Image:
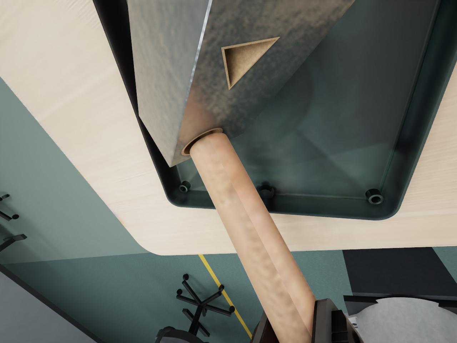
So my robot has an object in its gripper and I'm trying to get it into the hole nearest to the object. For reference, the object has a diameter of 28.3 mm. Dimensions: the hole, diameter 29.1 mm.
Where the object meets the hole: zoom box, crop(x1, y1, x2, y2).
crop(110, 90, 320, 300)
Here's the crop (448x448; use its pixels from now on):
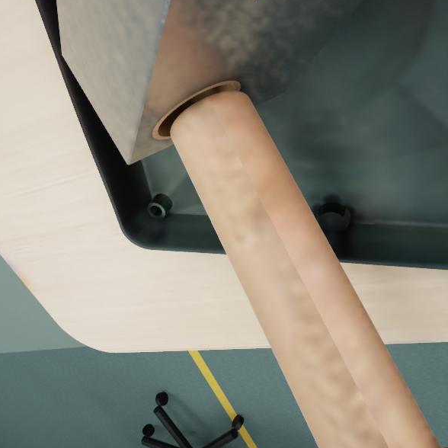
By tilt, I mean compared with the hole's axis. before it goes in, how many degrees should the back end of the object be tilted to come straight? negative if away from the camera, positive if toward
-9.0°
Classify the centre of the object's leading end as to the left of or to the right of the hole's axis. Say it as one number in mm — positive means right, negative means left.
2.5
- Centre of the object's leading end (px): (209, 115)
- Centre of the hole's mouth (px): (197, 111)
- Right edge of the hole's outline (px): (235, 88)
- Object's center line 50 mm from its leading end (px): (280, 255)
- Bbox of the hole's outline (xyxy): [157, 84, 235, 136]
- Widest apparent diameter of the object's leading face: 87 px
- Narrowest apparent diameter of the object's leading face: 37 px
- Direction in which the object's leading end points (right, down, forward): [-0.45, -0.86, 0.25]
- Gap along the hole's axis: 3.3 mm
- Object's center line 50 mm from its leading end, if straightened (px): (292, 247)
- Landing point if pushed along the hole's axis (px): (204, 107)
